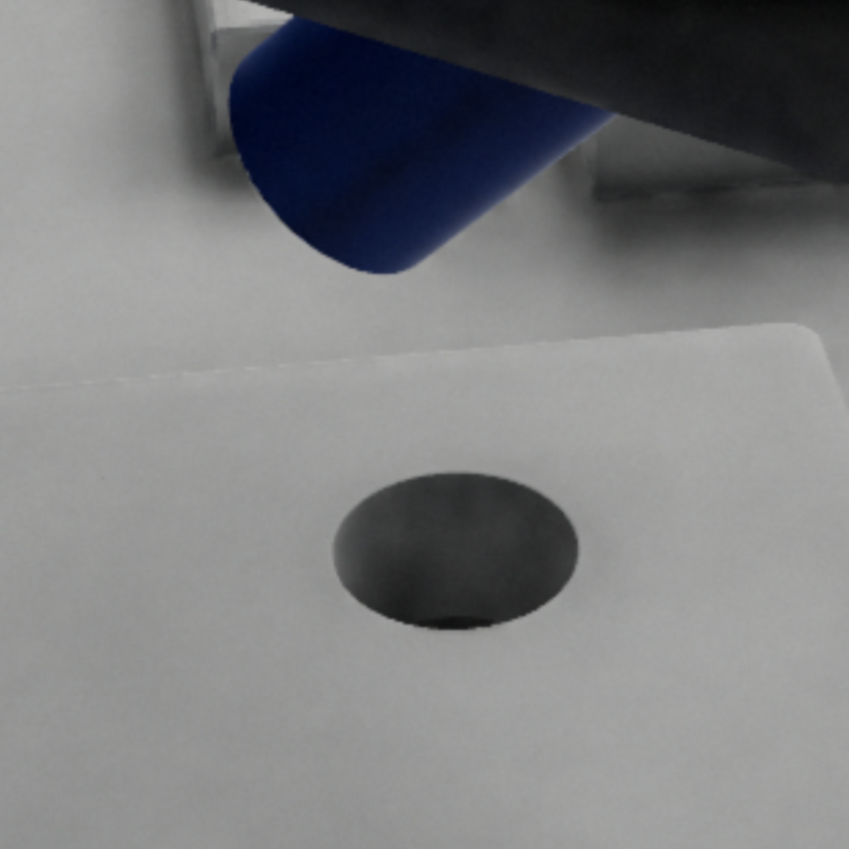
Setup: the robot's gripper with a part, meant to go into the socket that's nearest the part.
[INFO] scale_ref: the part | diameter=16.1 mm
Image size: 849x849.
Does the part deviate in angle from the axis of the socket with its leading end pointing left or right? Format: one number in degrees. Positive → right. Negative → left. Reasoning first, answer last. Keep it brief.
Leading end at [331, 161]
10 mm back along its center line: [439, 76]
If it were straight, that would be at [327, 17]
The difference has a component of 111.0 px right
At about 17.21 px/mm, that's 111.0 / 17.21 = 6.4 mm
Its tail end leans asin(6.4 / 10) = 40° that way, so its leading end points left
Answer: -40

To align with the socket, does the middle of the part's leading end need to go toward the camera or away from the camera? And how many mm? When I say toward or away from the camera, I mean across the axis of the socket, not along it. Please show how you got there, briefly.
Leading end at [331, 161], socket at [455, 547]
Gap along the axis ≈ 37.0 mm
Pushed straight in, it lands at [346, 624]
Its miss has a component of 73.4 px toward the camera
Scale that way ≈ 9.5 px/mm
Offset = 73.4 / 9.5 = 7.7 mm
Answer: Away, 7.7 mm

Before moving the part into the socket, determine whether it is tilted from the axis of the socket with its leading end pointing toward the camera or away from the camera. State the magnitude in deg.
Away, 17 degrees

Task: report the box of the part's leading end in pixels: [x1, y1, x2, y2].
[224, 47, 434, 278]

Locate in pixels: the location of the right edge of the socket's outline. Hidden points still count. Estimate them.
[577, 544]

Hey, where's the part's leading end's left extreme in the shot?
[223, 105]

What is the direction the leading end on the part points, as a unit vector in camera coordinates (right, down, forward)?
[-0.72, 0.47, 0.52]
